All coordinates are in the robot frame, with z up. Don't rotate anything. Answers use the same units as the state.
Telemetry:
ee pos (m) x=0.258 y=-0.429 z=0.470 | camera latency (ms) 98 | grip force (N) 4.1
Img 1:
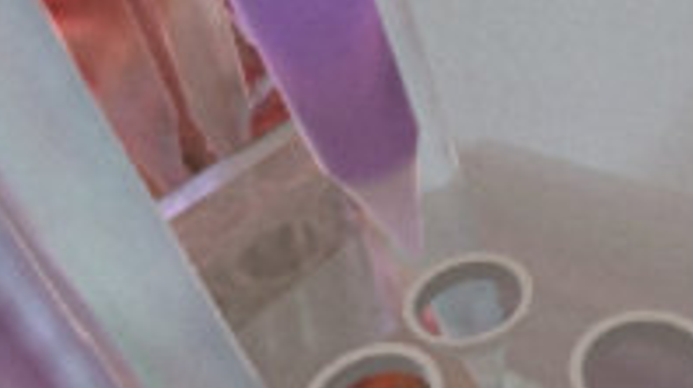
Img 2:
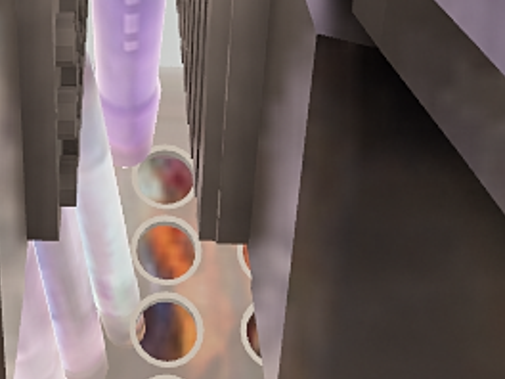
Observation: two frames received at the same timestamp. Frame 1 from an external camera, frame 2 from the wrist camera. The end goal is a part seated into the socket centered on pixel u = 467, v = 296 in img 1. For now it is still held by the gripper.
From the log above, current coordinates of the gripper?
x=0.258 y=-0.429 z=0.470
